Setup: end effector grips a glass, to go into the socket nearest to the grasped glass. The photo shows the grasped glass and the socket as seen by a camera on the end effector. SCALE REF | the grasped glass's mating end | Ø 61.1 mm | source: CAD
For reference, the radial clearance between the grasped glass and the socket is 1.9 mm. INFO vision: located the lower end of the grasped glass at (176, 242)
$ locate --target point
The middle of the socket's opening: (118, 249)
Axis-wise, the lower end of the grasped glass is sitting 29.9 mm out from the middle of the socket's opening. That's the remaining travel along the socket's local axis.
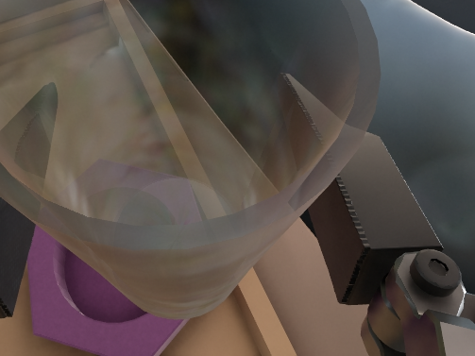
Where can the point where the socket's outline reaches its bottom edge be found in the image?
(113, 323)
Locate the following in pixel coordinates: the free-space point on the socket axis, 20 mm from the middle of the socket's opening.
(112, 238)
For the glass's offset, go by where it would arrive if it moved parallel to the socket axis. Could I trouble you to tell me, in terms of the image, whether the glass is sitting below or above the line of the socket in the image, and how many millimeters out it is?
Below, 4 mm
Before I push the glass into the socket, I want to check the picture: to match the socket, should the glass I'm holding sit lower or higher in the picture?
higher
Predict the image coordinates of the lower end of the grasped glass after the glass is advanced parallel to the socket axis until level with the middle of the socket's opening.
(177, 258)
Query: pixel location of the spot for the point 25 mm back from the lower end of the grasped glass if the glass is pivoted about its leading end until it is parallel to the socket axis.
(176, 224)
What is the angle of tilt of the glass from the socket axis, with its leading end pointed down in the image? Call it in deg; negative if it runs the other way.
-0.9
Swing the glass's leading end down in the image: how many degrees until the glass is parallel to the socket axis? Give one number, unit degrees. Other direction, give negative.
+0.9
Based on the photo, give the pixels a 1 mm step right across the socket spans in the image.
2.0
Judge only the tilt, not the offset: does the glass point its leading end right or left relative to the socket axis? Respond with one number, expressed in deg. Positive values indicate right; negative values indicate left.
+0.6
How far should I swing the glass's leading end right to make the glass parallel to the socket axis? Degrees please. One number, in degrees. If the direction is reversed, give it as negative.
-0.6
